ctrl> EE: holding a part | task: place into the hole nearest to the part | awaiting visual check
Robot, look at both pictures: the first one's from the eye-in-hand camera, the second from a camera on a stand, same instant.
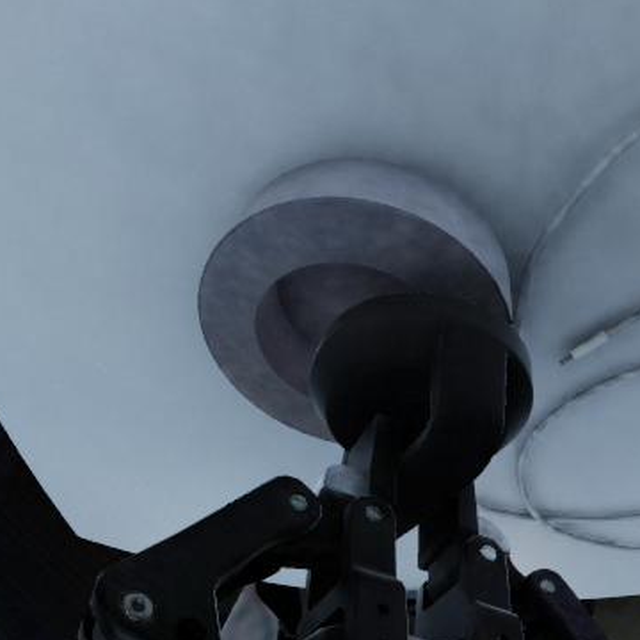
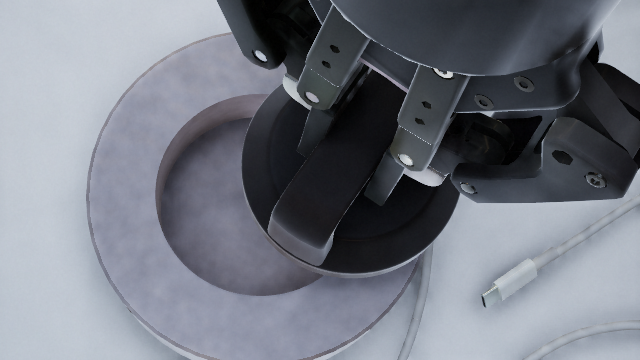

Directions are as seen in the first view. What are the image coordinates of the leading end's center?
(423,376)
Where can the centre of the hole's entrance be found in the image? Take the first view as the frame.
(349,344)
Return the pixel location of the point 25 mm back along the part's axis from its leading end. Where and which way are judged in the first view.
(416,428)
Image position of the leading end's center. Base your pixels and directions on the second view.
(350,172)
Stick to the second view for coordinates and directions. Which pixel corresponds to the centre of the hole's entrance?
(261,192)
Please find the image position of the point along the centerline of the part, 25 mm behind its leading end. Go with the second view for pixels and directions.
(356,155)
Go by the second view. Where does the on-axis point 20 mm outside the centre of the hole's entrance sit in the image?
(262,179)
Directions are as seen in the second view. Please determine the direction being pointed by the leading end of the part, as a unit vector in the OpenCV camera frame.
[-0.06, 0.22, 0.97]
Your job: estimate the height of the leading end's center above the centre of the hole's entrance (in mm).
21
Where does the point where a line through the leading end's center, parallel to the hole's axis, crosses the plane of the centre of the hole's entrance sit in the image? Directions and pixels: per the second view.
(345,185)
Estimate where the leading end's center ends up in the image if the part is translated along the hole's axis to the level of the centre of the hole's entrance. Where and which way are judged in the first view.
(427,338)
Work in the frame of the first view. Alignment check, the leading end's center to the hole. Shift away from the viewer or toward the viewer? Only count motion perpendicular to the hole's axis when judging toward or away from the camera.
away
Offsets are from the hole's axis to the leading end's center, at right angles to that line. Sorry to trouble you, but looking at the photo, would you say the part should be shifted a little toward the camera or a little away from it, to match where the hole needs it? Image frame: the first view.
away
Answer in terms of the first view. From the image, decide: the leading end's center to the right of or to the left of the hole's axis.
right
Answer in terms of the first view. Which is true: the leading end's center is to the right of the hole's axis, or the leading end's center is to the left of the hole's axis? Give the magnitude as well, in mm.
29 mm right
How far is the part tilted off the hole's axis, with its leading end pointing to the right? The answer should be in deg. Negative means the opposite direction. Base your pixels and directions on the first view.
0
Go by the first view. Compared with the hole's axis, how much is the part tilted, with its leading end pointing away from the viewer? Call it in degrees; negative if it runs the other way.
-1
